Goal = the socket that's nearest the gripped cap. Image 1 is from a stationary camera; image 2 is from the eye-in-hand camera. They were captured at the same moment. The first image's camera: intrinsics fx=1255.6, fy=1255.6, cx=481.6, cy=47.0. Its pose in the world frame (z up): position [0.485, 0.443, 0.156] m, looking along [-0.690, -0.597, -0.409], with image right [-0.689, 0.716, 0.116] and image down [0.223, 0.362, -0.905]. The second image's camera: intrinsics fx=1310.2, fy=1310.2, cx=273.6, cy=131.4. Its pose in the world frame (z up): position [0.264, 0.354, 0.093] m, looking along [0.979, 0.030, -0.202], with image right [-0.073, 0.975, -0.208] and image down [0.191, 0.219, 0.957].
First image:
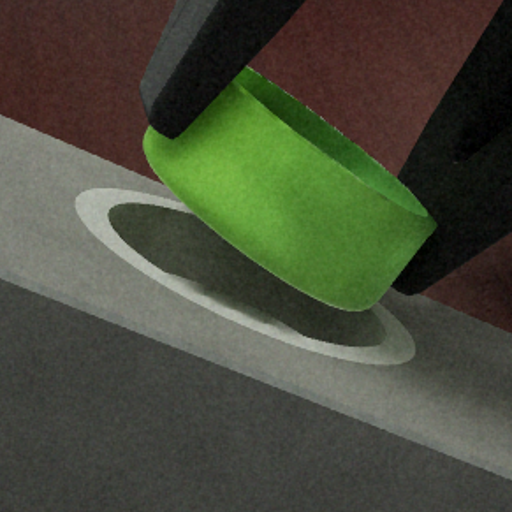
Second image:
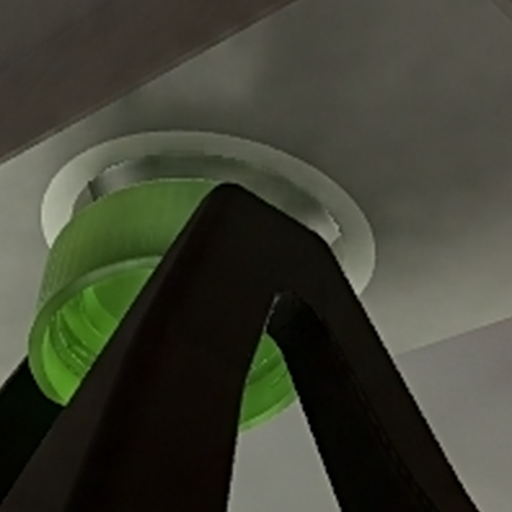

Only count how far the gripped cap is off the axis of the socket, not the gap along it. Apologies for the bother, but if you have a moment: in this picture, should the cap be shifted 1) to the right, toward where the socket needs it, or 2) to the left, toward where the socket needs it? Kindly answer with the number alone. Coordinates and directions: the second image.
1
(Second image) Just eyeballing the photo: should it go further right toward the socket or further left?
It should go further right.
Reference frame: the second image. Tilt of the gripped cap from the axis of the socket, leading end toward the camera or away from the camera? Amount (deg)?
away, 9 degrees
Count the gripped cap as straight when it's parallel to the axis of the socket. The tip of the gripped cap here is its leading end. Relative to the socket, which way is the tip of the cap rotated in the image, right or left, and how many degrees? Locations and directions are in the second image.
Left, 8 degrees
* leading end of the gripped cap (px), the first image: x=253, y=228
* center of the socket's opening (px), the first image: x=250, y=271
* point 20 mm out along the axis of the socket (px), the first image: x=333, y=104
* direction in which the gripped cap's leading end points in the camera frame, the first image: [-0.61, 0.79, -0.03]
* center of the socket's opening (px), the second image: x=206, y=243
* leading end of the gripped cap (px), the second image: x=180, y=268
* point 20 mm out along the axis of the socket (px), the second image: x=171, y=395
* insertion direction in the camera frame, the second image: [0.14, -0.74, 0.66]
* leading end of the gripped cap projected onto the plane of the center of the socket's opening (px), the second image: x=187, y=240
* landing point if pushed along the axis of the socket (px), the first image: x=236, y=262
